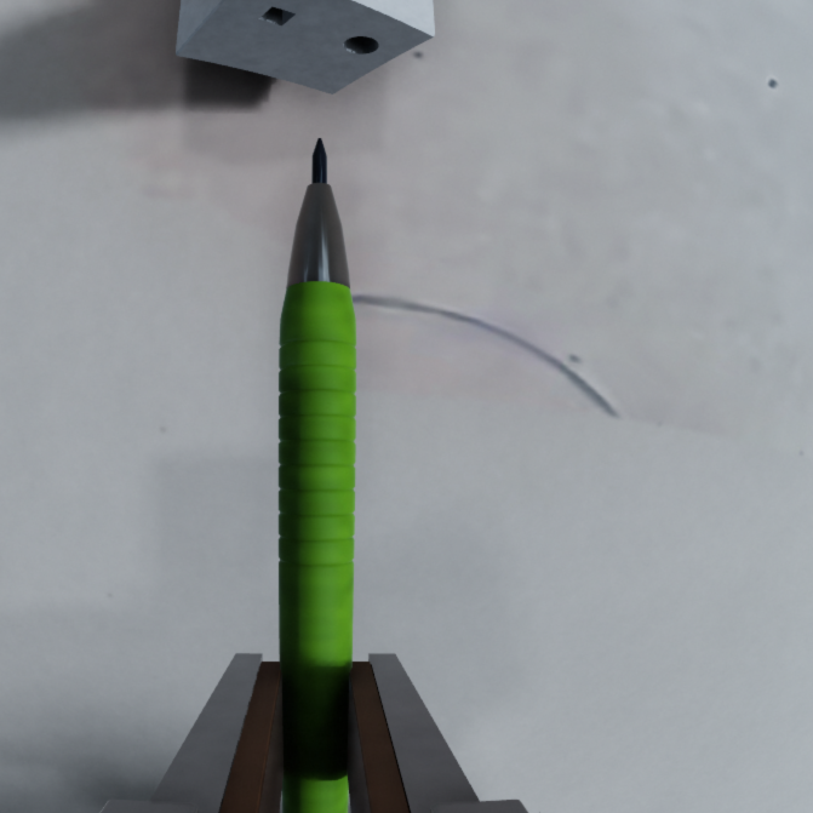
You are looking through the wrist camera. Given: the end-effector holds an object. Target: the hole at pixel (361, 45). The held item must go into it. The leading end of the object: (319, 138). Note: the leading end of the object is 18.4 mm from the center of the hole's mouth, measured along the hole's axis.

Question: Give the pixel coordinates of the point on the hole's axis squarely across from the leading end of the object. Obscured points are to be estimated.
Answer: (362, 146)
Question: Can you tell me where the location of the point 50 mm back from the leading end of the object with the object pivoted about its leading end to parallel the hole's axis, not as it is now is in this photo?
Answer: (317, 496)
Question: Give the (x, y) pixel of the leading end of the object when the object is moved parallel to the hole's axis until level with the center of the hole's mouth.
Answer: (320, 37)
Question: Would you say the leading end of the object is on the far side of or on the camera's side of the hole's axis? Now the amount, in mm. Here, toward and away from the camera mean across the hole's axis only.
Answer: camera's side, 2.3 mm
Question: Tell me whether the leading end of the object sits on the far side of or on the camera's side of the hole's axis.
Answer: camera's side
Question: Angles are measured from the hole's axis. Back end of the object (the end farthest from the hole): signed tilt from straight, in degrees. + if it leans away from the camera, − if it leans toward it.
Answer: -4.8°
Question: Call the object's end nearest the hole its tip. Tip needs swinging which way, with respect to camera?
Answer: Toward the camera.
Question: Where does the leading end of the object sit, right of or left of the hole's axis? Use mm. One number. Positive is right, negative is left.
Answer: -5.7
